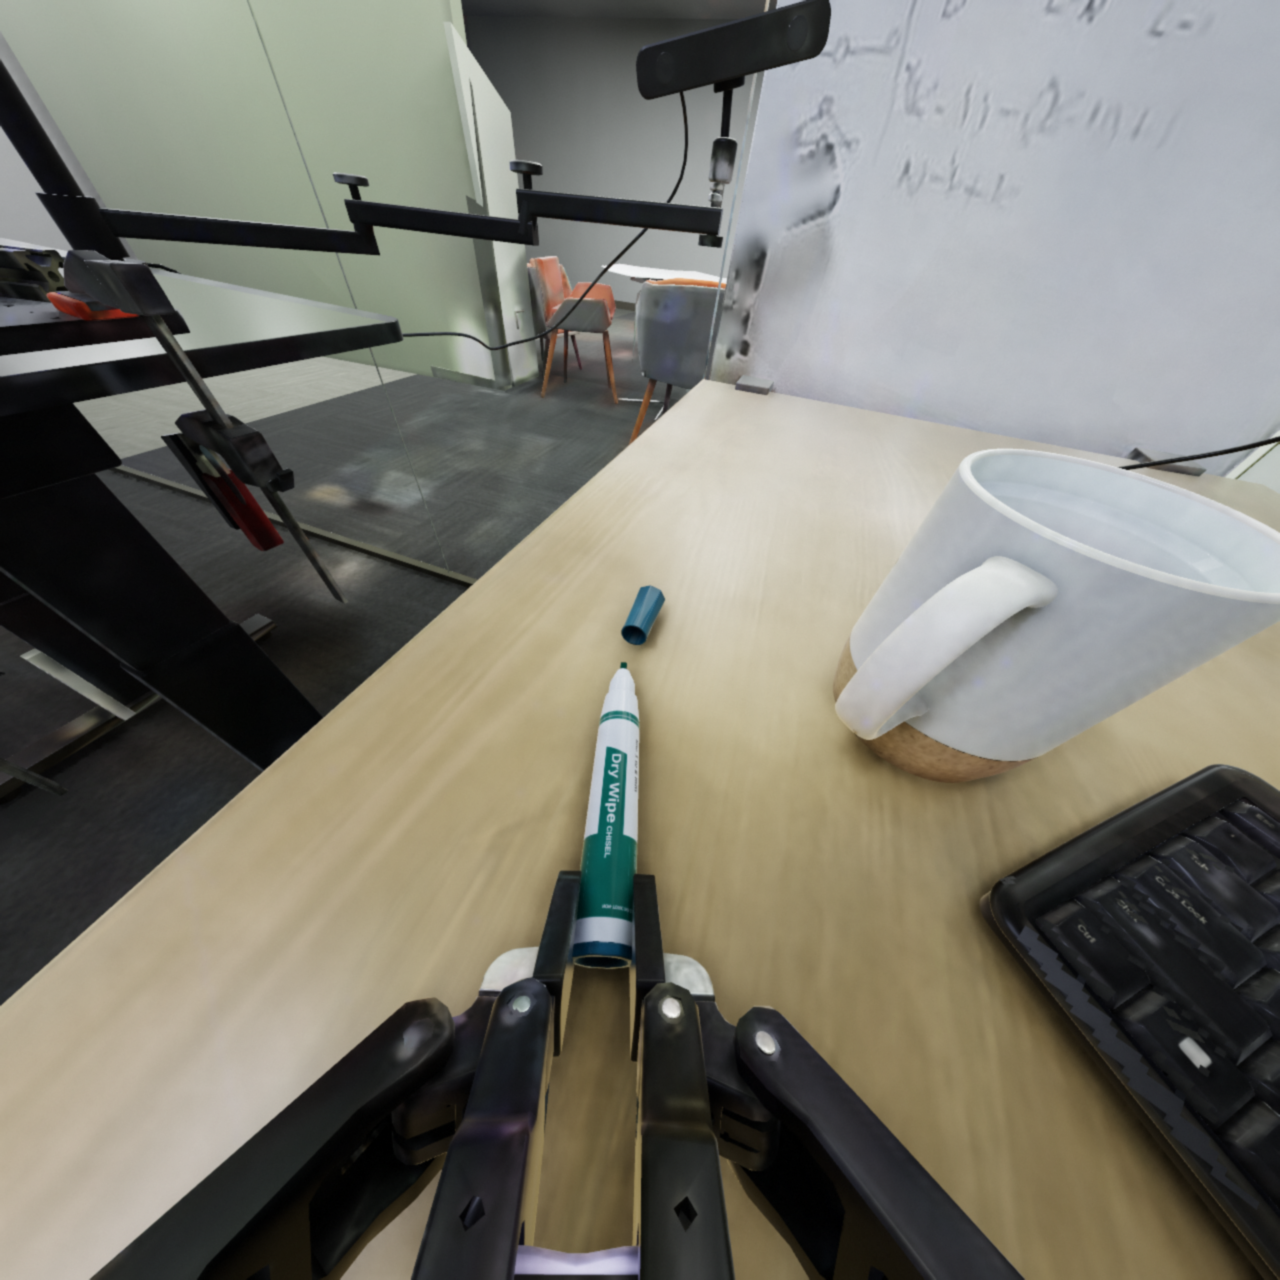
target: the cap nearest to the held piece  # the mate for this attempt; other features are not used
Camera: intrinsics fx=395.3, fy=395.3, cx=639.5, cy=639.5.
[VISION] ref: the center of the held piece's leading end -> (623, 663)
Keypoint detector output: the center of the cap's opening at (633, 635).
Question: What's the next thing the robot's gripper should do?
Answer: Swing the held piece's tail end 14 deg to the left and 7 deg further from the camera, pivoting on its leading end. Move the held piece 3.4 mm nearer to the camera. Then guide it straight in.
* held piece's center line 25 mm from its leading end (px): (621, 701)
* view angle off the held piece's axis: 46 deg
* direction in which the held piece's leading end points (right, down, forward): [0.02, -0.67, 0.74]
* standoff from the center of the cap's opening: 17.7 mm
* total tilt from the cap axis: 16 deg
